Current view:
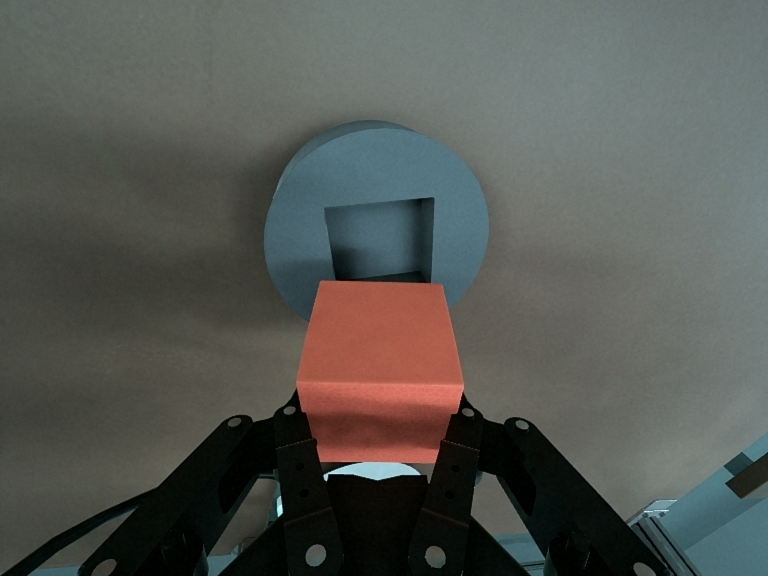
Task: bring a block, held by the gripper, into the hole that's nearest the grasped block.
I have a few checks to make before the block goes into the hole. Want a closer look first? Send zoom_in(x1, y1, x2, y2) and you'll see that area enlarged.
zoom_in(160, 130, 540, 510)
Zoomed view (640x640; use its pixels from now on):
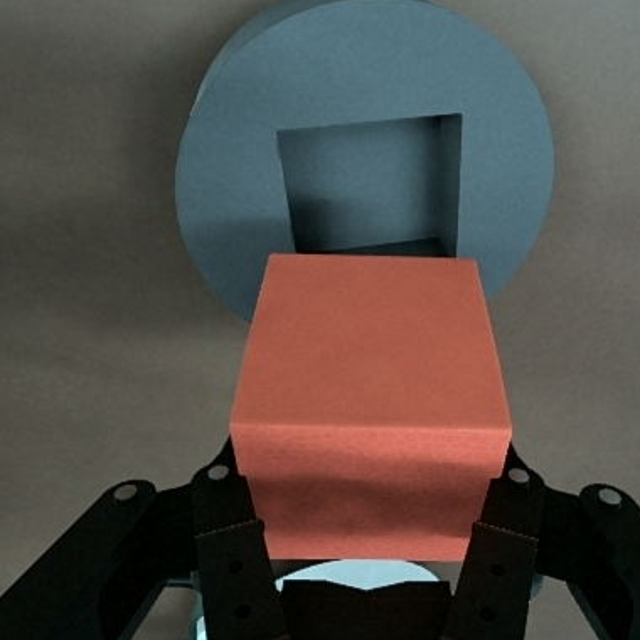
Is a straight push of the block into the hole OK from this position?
Not yet. Swing the block's back end 12° to the right and 3° nearer to the camera, pivoting on its leading end. Turn it 3° anticlockwise, as seen from its back end. Move the block 14.1 mm to the right and 25.2 mm nearer to the camera. Then guide it straight in.
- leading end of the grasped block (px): (371, 328)
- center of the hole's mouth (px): (374, 206)
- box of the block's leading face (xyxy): [269, 252, 476, 390]
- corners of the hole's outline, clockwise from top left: (274, 130), (462, 112), (456, 268), (297, 290)
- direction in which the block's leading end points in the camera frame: [0.00, -0.62, 0.79]
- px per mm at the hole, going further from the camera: 2.5
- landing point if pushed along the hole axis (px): (356, 275)
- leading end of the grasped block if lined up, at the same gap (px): (393, 253)
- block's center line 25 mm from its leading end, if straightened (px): (385, 381)
